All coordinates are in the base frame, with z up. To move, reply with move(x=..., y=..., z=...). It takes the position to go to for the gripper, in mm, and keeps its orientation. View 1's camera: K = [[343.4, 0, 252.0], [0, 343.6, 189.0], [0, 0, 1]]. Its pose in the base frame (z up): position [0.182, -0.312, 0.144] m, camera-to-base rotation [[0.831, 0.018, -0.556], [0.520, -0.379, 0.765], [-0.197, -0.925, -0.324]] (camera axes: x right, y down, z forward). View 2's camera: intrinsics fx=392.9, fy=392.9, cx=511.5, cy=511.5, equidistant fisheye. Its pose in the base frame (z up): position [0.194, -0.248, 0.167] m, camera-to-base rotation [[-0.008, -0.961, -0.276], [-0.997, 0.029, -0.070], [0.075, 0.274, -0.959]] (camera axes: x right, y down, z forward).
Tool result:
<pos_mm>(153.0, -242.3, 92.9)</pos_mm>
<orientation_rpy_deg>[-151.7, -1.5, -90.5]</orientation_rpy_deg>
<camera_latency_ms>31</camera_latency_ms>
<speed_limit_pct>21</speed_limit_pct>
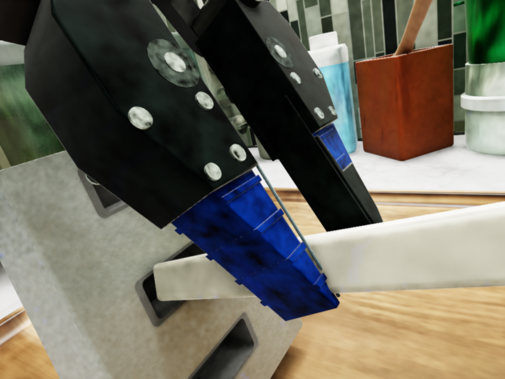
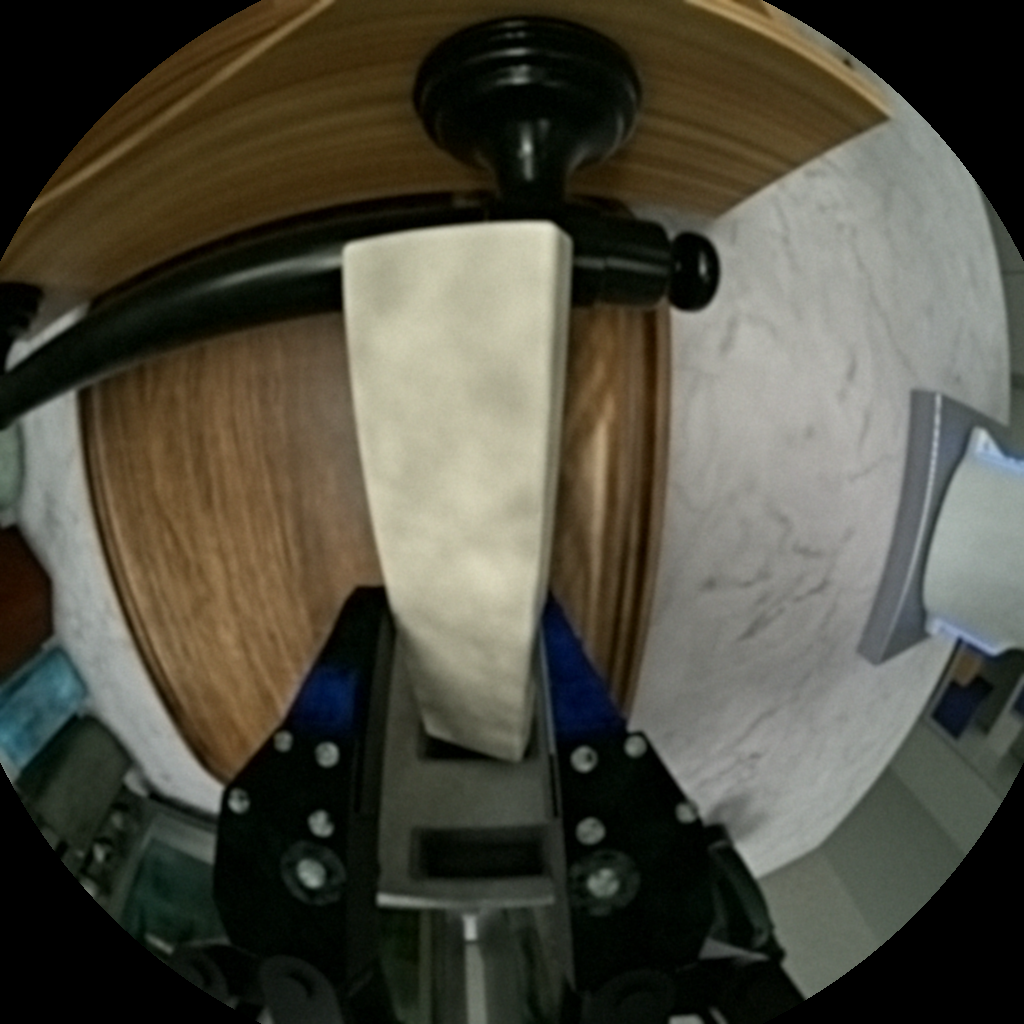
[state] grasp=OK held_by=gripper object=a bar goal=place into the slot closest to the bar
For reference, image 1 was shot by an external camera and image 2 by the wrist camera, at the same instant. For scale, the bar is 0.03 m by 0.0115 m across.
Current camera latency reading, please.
31 ms
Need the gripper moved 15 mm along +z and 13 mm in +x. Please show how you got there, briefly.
Now at (153.0, -242.3, 92.9)
Move by (13.0, 0.0, 15.0)
x: 153.0 + 13.0 = 166.0
y: -242.3 + 0.0 = -242.3
z: 92.9 + 15.0 = 107.9
Final answer: move(x=166.0, y=-242.3, z=107.9)
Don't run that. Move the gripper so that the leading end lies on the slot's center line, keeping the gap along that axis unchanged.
move(x=153.0, y=-242.1, z=93.1)
